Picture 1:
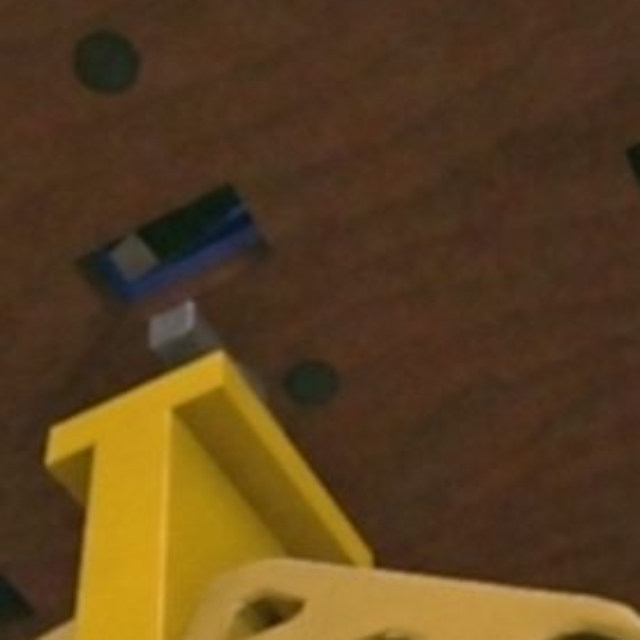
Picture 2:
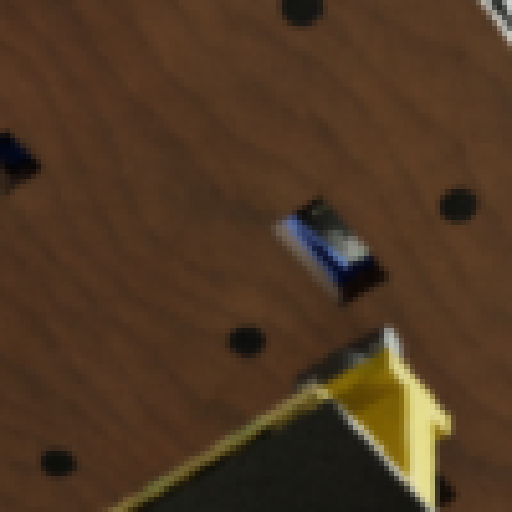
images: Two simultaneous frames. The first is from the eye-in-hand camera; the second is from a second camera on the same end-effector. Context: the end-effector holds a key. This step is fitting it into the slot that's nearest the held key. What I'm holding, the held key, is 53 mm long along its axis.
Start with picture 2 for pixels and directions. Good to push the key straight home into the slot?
No. Swing the key's tail end 5 degrees right, pivoting on its leading end. Shift the key 4.6 mm to the near side. Then slide it straight in.
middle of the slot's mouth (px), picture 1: (174, 258)
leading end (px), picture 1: (219, 375)
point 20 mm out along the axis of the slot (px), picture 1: (165, 366)
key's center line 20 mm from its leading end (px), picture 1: (221, 544)
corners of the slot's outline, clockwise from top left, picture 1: (71, 262), (230, 183), (274, 254), (120, 329)
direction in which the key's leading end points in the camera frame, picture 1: [-0.12, -0.60, 0.79]
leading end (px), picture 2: (346, 358)
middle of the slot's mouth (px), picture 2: (331, 252)
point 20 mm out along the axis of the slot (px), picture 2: (340, 324)
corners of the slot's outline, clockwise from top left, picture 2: (273, 228), (321, 196), (388, 277), (341, 306)
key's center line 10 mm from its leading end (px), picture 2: (345, 401)
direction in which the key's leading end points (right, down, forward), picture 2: [0.04, -0.55, 0.83]
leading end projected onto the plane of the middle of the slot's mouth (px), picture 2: (336, 278)
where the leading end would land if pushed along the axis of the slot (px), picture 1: (220, 256)
